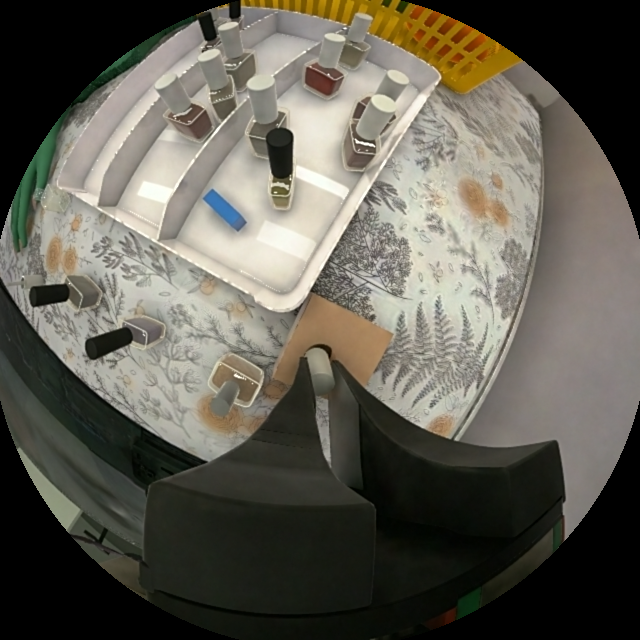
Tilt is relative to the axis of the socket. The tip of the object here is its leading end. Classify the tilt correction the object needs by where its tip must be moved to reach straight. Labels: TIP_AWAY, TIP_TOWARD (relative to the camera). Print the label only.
TIP_AWAY
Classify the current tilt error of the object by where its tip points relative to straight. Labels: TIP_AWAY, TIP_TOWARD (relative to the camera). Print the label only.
TIP_TOWARD
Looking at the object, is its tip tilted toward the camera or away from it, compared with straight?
toward
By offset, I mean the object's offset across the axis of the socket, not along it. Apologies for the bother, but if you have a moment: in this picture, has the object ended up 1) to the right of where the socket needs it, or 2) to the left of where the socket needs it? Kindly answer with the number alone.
2
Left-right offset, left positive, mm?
2.1 mm
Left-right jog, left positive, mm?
-2.1 mm
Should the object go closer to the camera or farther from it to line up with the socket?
Farther
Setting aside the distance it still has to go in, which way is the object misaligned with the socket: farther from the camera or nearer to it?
Nearer
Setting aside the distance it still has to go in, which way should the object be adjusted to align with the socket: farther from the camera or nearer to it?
Farther
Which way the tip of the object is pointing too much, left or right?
It points too much to the right.
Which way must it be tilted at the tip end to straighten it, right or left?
left
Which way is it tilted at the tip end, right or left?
right
